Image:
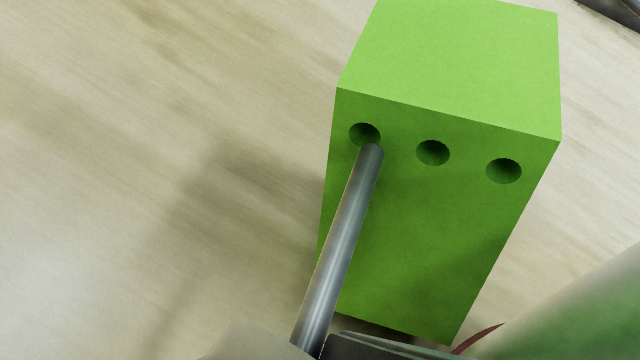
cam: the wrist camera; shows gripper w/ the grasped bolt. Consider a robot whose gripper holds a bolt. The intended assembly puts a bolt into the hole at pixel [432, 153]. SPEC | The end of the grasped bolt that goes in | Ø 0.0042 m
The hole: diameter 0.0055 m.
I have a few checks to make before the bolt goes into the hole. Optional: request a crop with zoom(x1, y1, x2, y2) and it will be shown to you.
zoom(250, 100, 500, 350)
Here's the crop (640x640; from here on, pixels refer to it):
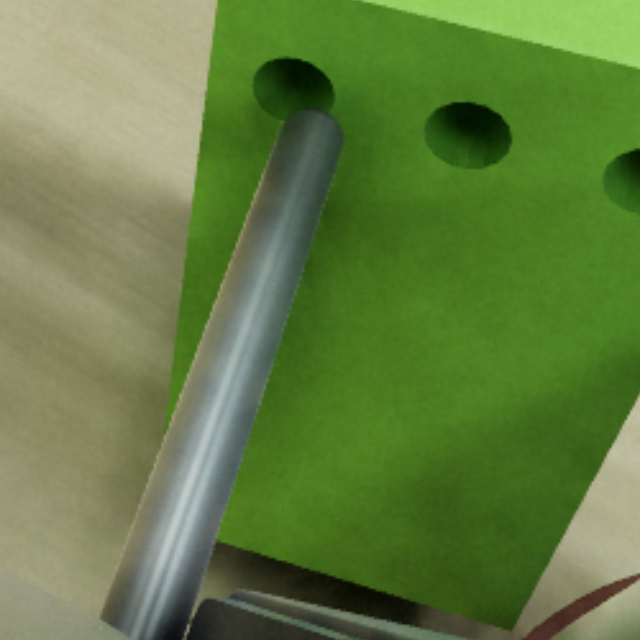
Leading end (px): (315, 125)
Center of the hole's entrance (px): (467, 136)
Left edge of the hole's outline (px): (424, 124)
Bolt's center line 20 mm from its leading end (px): (231, 366)
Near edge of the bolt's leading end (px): (321, 102)
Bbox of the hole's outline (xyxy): [423, 101, 512, 169]
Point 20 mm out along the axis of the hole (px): (414, 372)
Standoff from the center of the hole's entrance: 1 mm
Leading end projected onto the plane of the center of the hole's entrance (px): (319, 114)
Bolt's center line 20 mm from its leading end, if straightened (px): (236, 354)
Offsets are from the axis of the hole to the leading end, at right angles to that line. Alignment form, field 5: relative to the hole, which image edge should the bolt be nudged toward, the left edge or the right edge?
Right edge
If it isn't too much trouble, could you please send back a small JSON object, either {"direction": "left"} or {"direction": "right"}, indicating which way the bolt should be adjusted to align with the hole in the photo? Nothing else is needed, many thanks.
{"direction": "right"}
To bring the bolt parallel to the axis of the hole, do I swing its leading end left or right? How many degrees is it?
0°
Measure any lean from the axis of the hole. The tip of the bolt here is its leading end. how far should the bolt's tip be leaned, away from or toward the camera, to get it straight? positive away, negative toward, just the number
+4°
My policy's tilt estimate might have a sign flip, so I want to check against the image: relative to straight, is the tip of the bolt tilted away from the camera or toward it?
The tip is tilted toward the camera.
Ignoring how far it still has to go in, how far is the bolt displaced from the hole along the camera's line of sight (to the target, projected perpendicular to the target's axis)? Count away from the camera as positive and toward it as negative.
+2 mm
